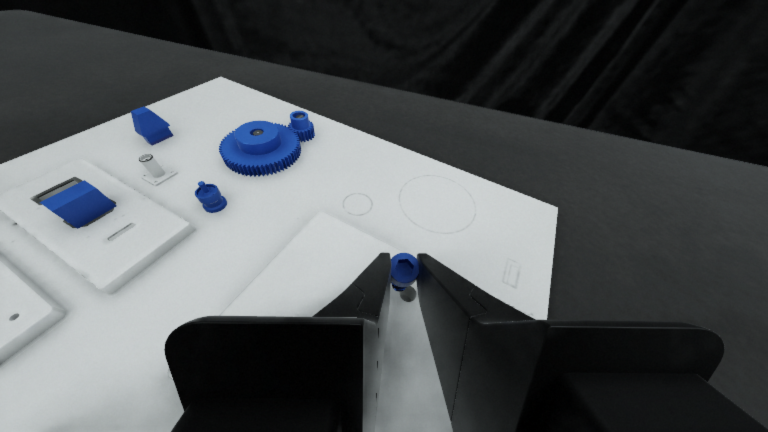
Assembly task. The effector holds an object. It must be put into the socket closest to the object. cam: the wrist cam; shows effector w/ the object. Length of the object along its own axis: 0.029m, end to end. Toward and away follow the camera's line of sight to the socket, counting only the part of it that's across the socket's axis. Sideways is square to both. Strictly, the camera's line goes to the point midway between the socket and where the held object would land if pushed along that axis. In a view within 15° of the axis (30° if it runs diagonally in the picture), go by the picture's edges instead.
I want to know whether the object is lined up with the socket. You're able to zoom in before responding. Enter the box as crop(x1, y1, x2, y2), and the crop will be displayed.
crop(360, 220, 460, 320)
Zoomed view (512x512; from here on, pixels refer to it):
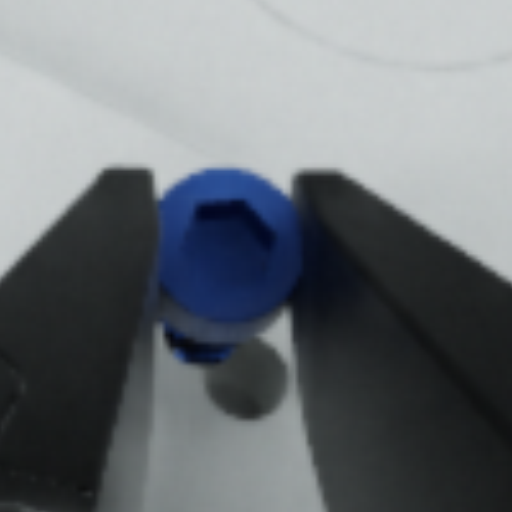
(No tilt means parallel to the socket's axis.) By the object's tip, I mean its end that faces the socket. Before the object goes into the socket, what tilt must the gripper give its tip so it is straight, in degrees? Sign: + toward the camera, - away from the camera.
+11°
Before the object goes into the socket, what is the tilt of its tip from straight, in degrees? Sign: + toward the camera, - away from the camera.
-11°
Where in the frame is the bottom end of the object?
(201, 324)
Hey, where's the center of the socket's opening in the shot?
(245, 376)
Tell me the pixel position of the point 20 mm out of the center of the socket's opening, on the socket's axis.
(279, 293)
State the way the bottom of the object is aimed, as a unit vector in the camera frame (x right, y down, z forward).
[-0.02, 0.47, 0.88]
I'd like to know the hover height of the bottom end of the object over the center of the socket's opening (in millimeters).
9.1 mm
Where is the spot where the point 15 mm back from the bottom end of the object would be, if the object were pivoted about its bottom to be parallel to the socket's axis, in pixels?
(222, 255)
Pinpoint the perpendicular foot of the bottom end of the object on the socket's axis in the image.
(259, 341)
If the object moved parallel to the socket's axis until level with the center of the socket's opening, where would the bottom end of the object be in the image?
(190, 359)
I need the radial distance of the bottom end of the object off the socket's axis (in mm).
6.1 mm
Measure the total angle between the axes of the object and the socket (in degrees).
11°
